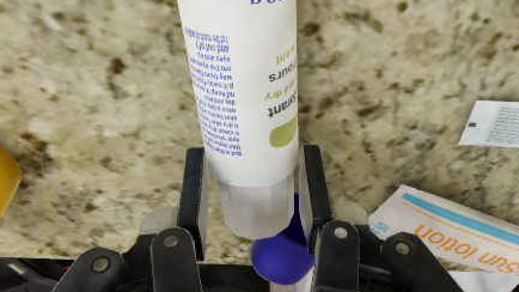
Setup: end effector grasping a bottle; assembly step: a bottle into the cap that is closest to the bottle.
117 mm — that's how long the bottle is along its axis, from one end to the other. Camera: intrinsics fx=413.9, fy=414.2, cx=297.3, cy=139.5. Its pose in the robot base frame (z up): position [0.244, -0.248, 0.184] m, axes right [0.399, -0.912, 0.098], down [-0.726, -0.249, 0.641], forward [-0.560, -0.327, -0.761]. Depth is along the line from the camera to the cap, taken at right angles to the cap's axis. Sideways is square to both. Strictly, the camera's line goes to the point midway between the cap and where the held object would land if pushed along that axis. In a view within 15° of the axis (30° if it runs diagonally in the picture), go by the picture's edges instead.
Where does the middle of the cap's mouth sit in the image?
[302, 219]
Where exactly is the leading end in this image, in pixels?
[258, 211]
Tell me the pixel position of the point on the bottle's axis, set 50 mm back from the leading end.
[250, 123]
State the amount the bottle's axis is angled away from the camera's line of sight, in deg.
42°
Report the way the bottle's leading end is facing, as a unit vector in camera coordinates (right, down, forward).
[0.00, 0.78, 0.62]
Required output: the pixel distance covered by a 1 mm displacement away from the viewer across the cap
1.3
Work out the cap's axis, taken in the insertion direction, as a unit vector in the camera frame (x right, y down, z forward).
[-0.40, 0.73, 0.55]
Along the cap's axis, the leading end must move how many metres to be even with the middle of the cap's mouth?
0.012 m
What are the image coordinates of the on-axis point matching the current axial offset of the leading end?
[312, 204]
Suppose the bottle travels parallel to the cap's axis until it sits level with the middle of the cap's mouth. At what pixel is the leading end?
[250, 227]
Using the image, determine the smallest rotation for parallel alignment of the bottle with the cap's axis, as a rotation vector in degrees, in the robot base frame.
[0, -1, -24]
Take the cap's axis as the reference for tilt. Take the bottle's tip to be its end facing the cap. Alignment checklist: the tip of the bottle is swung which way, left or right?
right
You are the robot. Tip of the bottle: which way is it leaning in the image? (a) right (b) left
a
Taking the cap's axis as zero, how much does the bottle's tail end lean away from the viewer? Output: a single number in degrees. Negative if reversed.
-11
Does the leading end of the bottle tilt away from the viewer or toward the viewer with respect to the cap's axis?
Away
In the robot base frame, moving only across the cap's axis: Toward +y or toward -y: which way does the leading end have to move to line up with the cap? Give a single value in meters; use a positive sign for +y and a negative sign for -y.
-0.029
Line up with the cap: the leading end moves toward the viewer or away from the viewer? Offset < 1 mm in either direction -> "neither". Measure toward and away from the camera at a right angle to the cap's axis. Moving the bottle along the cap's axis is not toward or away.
Away
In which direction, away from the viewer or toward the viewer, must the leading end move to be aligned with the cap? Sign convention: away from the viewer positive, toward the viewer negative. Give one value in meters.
+0.024
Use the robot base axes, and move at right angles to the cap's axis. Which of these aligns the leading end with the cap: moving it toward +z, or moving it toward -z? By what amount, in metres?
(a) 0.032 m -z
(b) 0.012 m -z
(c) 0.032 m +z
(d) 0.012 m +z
b
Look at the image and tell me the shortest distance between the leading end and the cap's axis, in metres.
0.031 m
